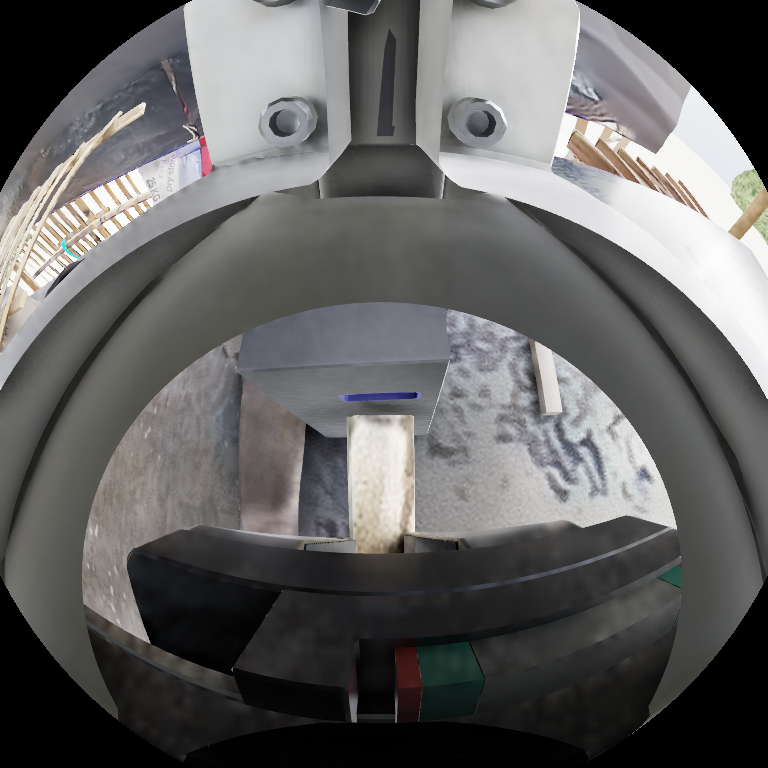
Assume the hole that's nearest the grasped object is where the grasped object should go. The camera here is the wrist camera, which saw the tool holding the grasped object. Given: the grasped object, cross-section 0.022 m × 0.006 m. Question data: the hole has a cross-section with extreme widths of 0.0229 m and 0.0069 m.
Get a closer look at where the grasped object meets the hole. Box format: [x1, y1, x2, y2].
[250, 320, 520, 590]
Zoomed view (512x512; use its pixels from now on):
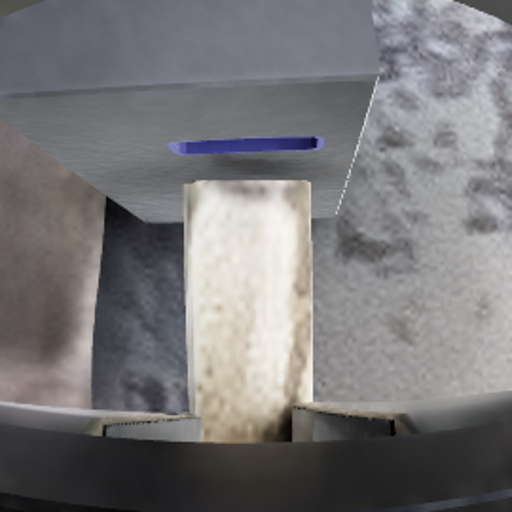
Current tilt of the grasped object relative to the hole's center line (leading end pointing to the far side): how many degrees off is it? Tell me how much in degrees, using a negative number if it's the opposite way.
-13
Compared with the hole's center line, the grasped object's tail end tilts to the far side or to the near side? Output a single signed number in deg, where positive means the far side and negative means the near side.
13
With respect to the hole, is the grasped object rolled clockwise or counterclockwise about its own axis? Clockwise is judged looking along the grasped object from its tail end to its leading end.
clockwise
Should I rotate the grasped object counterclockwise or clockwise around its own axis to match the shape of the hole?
counterclockwise
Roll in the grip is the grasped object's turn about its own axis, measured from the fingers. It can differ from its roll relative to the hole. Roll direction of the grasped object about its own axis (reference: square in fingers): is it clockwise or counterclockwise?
clockwise
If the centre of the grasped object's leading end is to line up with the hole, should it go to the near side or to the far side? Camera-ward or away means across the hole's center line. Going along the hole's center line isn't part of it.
near side
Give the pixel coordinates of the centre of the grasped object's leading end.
(248, 181)
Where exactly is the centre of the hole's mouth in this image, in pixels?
(246, 145)
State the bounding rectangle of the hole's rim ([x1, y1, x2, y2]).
[174, 137, 317, 154]
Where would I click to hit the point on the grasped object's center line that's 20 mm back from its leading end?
(250, 295)
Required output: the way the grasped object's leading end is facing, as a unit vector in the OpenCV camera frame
[-0.02, -0.99, 0.14]
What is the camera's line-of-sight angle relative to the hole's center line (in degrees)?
72
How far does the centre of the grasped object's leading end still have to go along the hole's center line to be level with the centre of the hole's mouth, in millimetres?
3.8 mm
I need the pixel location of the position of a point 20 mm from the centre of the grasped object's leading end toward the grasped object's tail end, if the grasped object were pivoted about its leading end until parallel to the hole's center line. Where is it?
(249, 297)
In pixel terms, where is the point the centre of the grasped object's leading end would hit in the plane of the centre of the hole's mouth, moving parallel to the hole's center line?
(247, 160)
